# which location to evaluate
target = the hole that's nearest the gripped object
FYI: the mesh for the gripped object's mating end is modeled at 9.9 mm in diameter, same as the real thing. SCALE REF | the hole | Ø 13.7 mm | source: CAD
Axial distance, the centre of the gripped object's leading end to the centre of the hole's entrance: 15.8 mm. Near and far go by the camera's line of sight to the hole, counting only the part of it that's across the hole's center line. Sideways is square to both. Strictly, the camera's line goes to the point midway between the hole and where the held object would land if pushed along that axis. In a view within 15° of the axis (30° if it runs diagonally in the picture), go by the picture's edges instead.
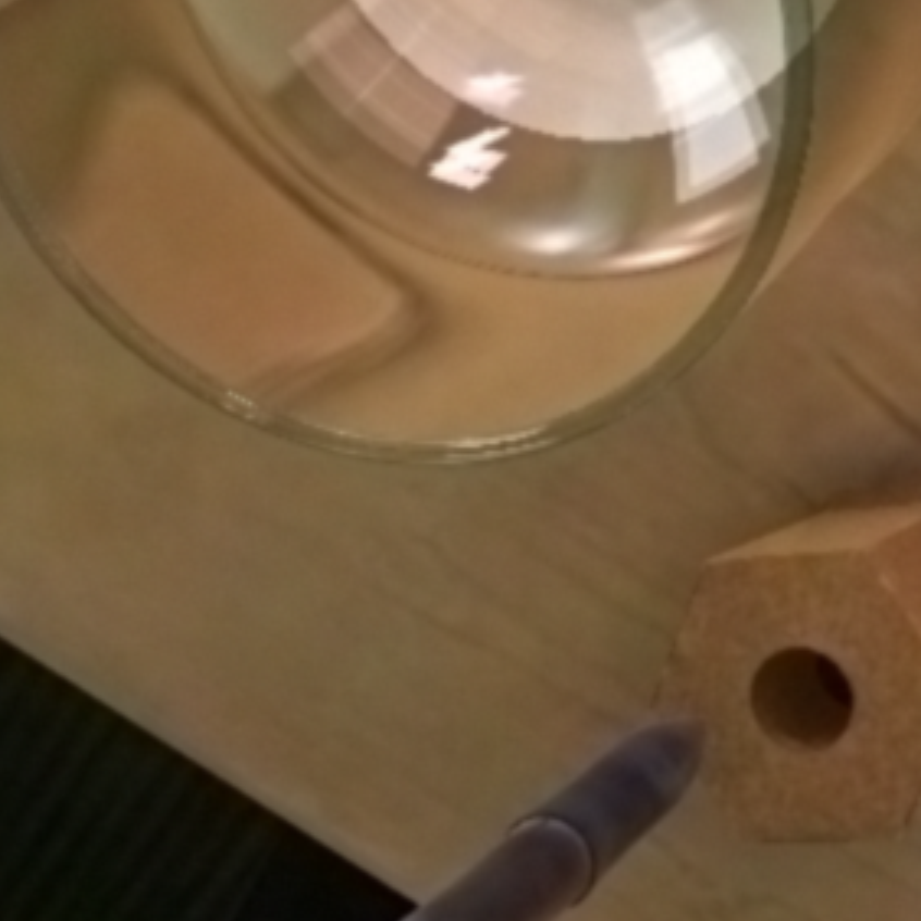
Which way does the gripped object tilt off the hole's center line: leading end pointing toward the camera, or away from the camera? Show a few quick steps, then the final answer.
If it were straight, the gripped object would be seen about 28° from end-on
It's seen about 23° from end-on
Its tail end leans 28 - 23 = 5° toward the camera, so its leading end points away from the camera
So: Away

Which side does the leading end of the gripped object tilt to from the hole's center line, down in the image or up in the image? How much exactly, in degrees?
Up, 5°

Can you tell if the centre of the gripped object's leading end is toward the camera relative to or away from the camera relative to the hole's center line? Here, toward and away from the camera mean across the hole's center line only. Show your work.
Leading end at (701, 723), hole at (800, 700)
Gap along the axis ≈ 15.8 mm
Pushed straight in, it lands at (752, 694)
Its miss has a component of 38.2 px away from the camera
Scale that way ≈ 7.21 px/mm
Offset = 38.2 / 7.21 = 5.3 mm
So: Away

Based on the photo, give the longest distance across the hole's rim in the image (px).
109 px

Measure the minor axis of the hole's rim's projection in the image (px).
99 px

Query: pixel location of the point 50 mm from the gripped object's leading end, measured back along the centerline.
(548, 860)

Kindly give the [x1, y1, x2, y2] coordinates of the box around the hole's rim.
[750, 647, 852, 753]

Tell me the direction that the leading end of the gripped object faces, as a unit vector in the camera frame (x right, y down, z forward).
[0.28, -0.23, 0.93]

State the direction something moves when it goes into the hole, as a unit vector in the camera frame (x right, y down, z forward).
[0.40, -0.20, 0.89]

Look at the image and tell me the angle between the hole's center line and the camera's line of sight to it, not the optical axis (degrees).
25°

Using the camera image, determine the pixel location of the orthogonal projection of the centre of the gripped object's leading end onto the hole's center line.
(751, 731)

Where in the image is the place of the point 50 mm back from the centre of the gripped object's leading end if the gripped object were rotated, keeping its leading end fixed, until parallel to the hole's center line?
(490, 846)
